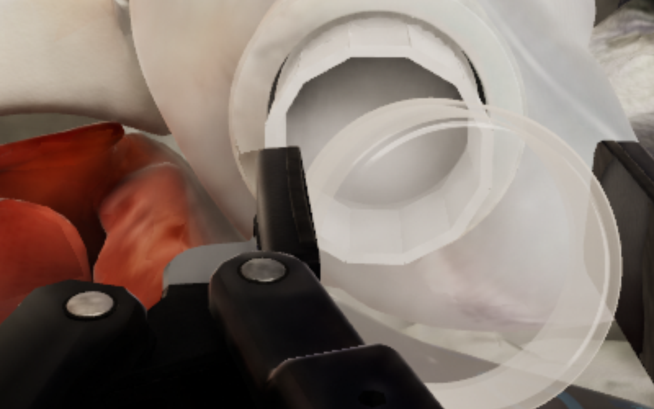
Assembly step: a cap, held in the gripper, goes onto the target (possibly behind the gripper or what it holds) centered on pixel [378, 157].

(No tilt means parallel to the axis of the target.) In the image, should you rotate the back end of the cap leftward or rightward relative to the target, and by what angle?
Leftward, 8.4°
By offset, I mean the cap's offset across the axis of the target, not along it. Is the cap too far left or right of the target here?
right
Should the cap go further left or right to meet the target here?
left
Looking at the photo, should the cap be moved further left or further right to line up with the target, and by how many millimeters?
Further left, 7 mm
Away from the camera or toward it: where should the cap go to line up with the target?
Toward it
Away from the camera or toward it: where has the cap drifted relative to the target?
Away from it
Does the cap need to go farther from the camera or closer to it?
Closer to the camera, by 10 mm.
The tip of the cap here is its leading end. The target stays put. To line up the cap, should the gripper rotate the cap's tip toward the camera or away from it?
Rotate the tip 12.8° toward the camera.
